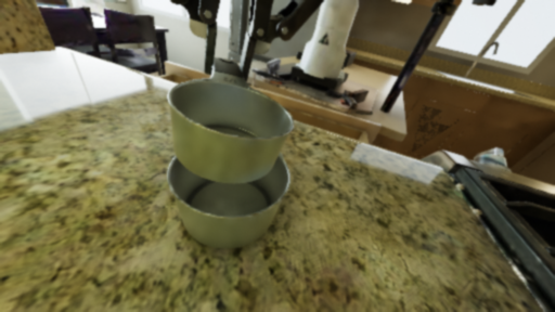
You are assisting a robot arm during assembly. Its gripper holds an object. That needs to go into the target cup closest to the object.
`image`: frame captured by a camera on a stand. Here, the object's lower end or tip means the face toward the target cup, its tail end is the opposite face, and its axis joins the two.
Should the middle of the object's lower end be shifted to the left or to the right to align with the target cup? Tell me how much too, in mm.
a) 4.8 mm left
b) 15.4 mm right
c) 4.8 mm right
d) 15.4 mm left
c
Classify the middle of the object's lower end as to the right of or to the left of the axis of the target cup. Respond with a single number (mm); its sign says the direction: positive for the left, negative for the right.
+4.8
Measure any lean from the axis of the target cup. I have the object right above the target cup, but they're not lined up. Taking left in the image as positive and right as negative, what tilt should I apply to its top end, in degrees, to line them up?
6°
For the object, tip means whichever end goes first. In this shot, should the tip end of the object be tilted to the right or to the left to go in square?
It should be tilted to the right.
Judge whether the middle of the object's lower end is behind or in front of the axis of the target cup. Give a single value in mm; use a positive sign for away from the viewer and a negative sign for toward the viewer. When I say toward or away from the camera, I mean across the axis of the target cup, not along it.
+0.9
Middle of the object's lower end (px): (228, 150)
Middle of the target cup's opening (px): (233, 167)
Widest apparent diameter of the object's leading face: 100 px
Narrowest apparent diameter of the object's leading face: 57 px
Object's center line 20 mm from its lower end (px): (233, 125)
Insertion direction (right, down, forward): [-0.19, 0.79, 0.58]
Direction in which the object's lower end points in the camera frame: [-0.30, 0.78, 0.55]
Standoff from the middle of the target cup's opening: 15.1 mm
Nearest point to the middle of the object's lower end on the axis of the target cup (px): (235, 151)
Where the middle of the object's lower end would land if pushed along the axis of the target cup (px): (227, 166)
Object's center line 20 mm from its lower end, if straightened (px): (229, 125)
